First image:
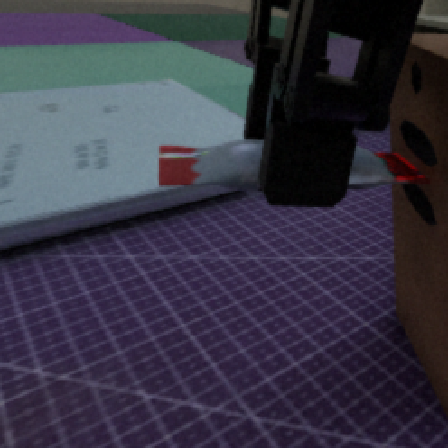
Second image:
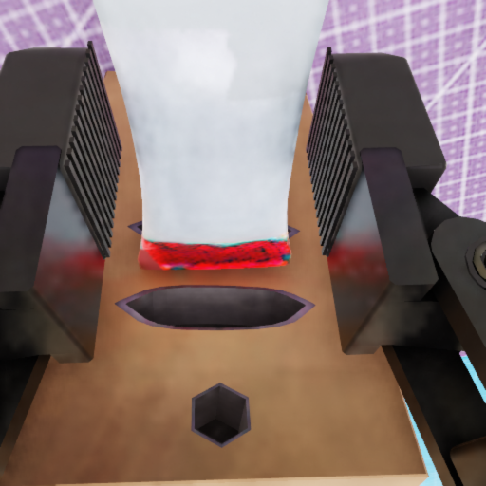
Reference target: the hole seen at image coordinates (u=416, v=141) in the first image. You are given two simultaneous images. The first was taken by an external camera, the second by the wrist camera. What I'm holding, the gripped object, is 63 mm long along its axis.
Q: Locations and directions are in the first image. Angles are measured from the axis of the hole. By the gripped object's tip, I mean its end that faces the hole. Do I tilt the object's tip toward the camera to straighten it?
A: Yes.
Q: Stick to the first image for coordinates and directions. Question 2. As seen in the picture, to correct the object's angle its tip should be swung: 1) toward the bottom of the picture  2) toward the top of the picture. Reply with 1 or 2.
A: 2
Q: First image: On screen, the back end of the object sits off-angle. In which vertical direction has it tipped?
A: Up
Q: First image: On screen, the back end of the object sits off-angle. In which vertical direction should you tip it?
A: Down
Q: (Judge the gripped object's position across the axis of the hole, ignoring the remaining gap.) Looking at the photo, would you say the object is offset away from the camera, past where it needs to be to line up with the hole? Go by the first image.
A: Yes
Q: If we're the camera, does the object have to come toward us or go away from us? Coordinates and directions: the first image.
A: toward us
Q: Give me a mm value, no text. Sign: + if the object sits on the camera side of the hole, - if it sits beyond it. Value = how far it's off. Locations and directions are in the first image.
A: -2.6
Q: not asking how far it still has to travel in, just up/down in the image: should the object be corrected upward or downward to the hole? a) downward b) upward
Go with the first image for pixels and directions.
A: b
